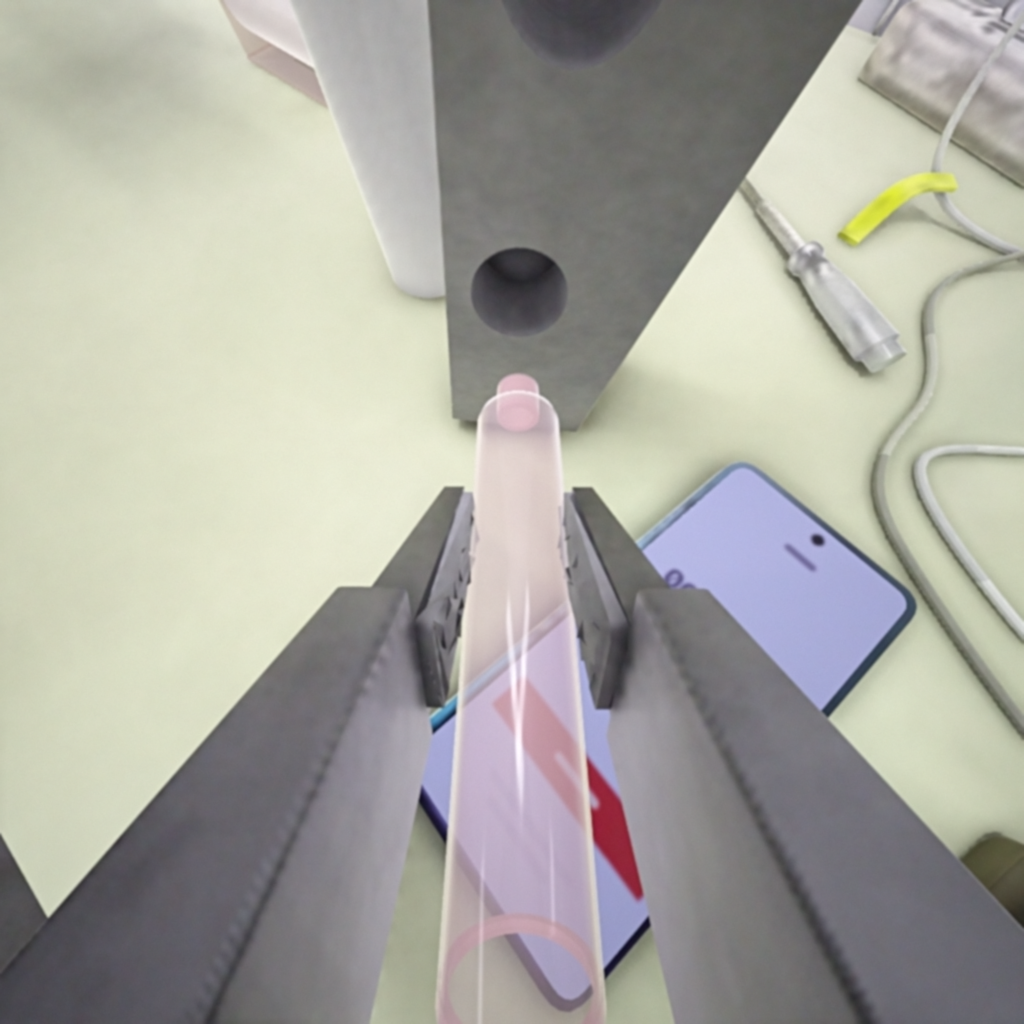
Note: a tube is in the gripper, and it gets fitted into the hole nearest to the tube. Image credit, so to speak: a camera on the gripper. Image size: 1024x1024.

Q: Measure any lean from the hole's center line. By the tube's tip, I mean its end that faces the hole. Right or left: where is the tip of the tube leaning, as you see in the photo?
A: left
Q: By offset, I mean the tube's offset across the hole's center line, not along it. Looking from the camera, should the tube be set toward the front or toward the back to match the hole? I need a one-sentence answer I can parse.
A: It should be set toward the front.
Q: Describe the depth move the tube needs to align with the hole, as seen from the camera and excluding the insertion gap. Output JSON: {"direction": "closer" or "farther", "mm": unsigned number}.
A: {"direction": "closer", "mm": 12}
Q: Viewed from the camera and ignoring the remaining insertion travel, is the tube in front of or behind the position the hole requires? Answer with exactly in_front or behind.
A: behind
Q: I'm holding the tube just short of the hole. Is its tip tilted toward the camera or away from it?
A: Away from the camera.
